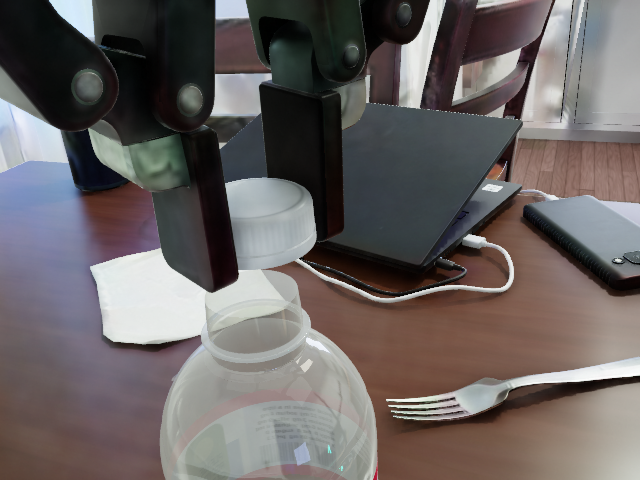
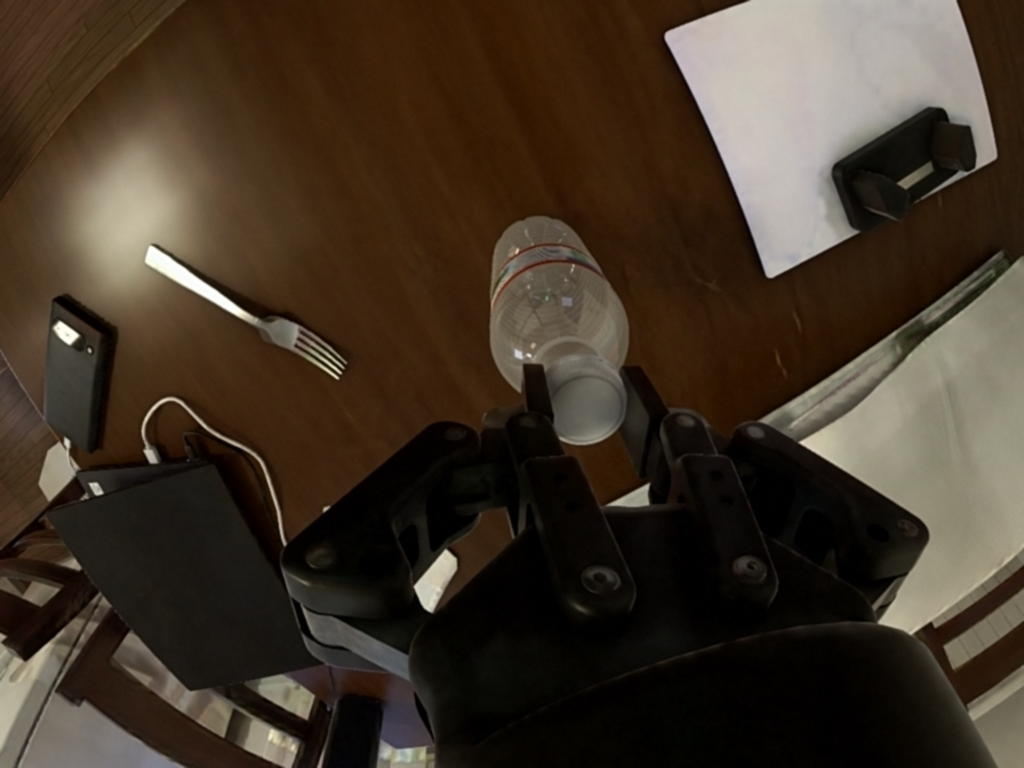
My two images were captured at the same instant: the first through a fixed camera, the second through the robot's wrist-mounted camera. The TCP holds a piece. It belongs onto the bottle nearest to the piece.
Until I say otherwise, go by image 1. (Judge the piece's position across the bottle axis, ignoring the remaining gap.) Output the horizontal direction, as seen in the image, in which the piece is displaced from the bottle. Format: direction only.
right
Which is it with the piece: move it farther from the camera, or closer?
Move it farther from the camera, 5 mm.
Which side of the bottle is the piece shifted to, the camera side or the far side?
The camera side, 5 mm.
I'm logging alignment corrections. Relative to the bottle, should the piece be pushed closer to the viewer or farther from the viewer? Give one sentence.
It should be pushed farther from the viewer.
